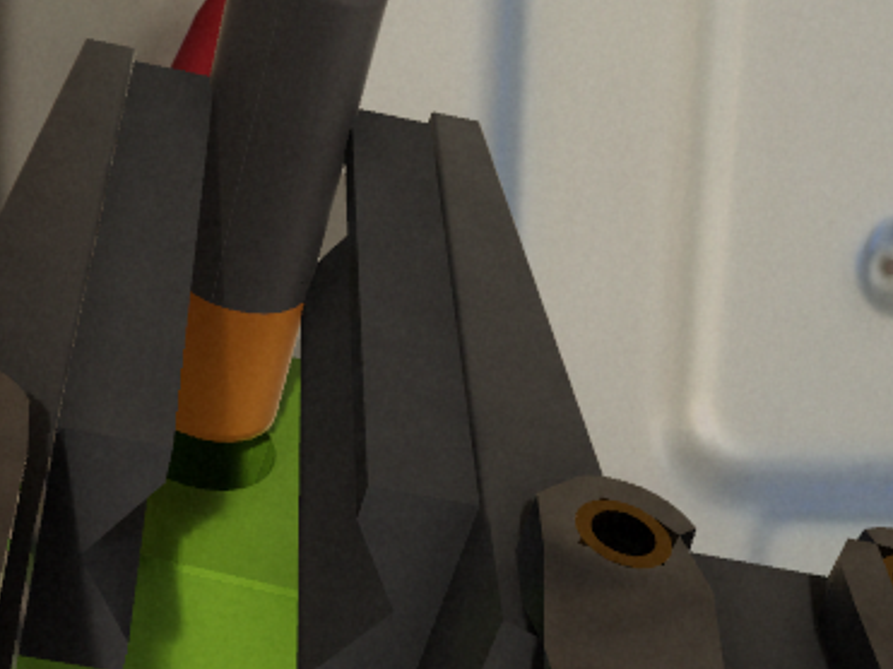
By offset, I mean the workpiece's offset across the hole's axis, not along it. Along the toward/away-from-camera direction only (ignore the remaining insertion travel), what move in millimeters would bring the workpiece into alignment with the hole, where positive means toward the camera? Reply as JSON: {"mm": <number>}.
{"mm": 2}

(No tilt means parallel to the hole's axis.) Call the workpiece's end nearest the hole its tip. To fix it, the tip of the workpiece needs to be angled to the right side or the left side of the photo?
It needs to be angled to the left side.

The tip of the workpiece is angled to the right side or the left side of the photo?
It is angled to the right side.
